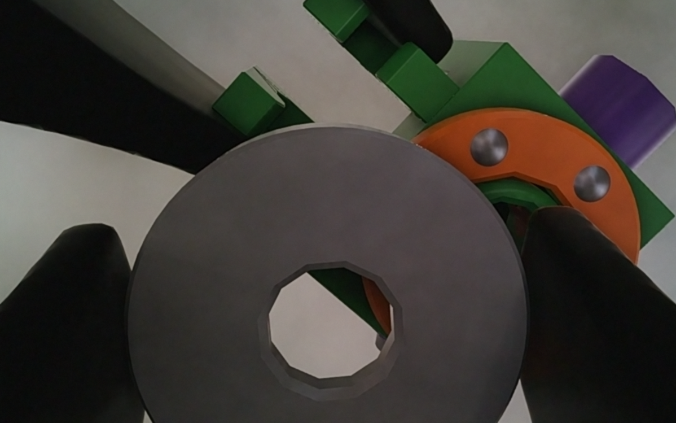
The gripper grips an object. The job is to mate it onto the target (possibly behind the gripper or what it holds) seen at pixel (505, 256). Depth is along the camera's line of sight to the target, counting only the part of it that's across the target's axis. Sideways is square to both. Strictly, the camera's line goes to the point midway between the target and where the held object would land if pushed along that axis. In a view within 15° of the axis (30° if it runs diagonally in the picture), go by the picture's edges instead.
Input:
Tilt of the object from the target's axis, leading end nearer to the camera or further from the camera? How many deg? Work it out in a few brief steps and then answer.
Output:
If it were straight, the object would be seen about 23° from end-on
It's seen about 19° from end-on
Its tail end leans 23 - 19 = 4° nearer to the camera, so its leading end points further from the camera
Answer: 4° further

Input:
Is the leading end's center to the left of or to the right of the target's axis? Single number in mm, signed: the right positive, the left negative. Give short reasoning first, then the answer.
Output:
Leading end at (329, 302), target at (505, 256)
Gap along the axis ≈ 4.4 mm
Pushed straight on, it lands at (328, 290)
Its miss has a component of 175.6 px to the left
Scale that way ≈ 7.27 px/mm
Offset = 175.6 / 7.27 = 24.2 mm
Answer: -24.2

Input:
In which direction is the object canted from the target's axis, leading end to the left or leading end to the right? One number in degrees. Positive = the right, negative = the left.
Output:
-2
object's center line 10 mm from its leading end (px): (331, 330)
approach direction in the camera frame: [-0.07, -0.23, 0.97]
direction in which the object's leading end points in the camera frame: [-0.07, -0.16, 0.98]
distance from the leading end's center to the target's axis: 24.9 mm
